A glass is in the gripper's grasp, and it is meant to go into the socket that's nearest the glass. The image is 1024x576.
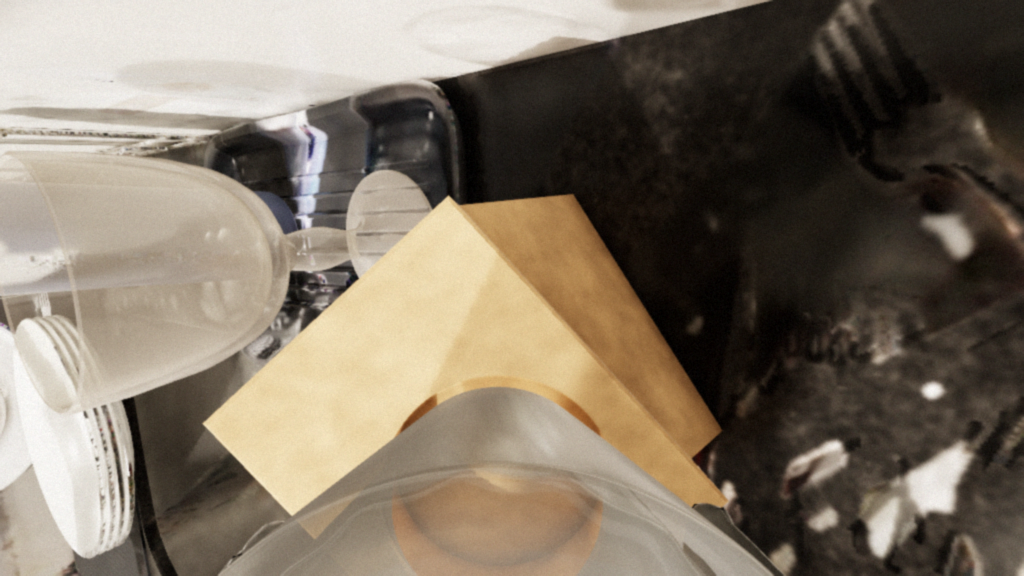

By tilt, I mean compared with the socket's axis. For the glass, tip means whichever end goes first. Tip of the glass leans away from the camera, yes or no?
Yes
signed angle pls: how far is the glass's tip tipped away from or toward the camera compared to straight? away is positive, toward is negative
+11°
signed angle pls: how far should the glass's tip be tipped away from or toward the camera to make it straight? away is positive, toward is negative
-11°
